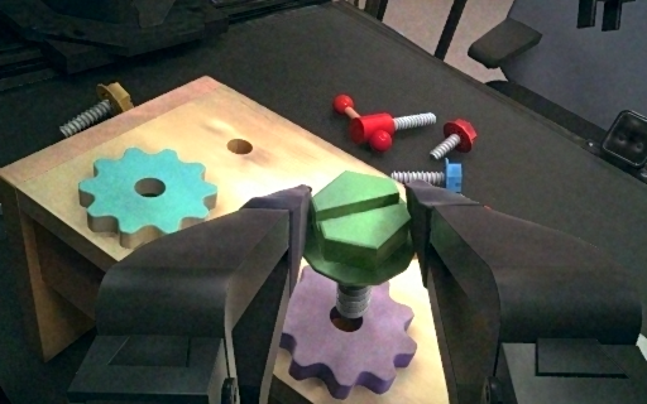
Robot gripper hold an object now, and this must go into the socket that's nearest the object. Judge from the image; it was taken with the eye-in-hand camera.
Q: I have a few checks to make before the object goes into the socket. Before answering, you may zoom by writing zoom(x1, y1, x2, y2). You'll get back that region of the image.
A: zoom(300, 210, 440, 350)
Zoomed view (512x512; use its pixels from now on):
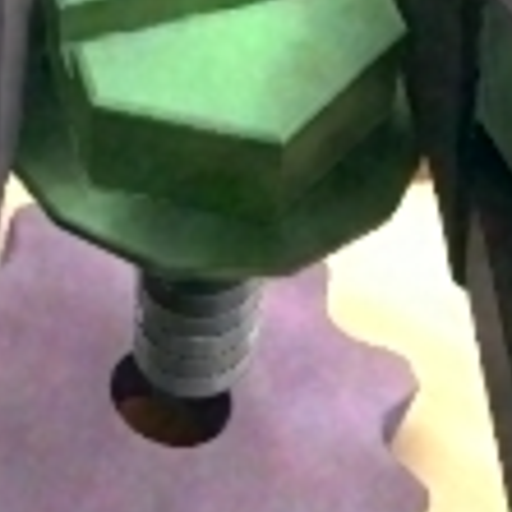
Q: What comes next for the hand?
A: Tilt the object's top 8 degrees right and 15 degrees to the far side, pivoting on its lower end. Shift the object 2.5 mm to the near side. Then push it straight in.
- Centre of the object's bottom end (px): x=188, y=350
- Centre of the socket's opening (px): x=171, y=394
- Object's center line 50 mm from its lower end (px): x=210, y=52
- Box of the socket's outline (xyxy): [111, 344, 230, 446]
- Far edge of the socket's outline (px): x=188, y=349
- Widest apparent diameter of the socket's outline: 126 px
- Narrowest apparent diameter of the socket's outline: 97 px
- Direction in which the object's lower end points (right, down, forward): [0.01, 0.60, 0.80]
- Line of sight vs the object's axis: 27 degrees
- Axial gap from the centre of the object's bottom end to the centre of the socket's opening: 4.0 mm
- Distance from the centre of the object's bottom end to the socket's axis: 2.5 mm
